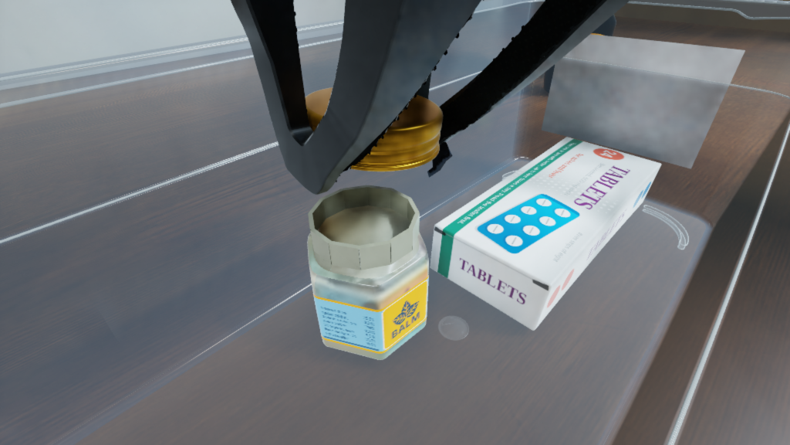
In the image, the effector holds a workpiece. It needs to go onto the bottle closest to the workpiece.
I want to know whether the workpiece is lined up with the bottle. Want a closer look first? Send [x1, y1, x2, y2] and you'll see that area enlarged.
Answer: [270, 50, 490, 270]
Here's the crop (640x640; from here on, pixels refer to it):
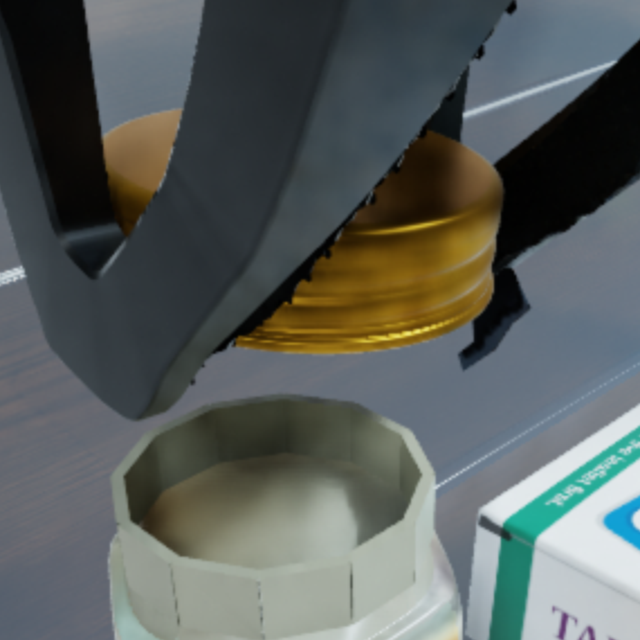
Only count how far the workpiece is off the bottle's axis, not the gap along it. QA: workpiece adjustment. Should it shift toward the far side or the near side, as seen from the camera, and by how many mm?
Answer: Near side, 6.0 mm
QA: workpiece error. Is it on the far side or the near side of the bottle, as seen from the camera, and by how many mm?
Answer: Far side, 6.0 mm
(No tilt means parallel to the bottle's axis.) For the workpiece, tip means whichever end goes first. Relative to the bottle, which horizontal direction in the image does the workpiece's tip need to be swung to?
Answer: Right
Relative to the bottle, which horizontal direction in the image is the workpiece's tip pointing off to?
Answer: Left
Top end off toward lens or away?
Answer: away
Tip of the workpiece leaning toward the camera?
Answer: Yes
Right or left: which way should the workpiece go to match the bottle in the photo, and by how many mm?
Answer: Left, 3.7 mm
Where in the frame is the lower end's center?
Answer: (294, 267)
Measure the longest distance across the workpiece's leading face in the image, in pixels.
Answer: 405 px
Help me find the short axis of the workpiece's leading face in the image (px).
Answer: 153 px
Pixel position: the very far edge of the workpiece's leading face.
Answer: (286, 201)
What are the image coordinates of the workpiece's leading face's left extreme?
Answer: (89, 257)
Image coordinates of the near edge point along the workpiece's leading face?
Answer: (303, 356)
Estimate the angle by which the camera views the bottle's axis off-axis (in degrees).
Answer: 56 degrees
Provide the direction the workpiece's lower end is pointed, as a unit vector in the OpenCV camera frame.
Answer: [-0.09, 0.83, 0.54]
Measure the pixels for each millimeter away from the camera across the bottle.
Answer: 5.1
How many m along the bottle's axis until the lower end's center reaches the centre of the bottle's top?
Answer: 0.0213 m
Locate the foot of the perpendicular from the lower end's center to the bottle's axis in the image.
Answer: (259, 294)
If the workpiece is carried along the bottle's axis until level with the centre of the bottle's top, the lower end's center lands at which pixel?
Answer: (303, 443)
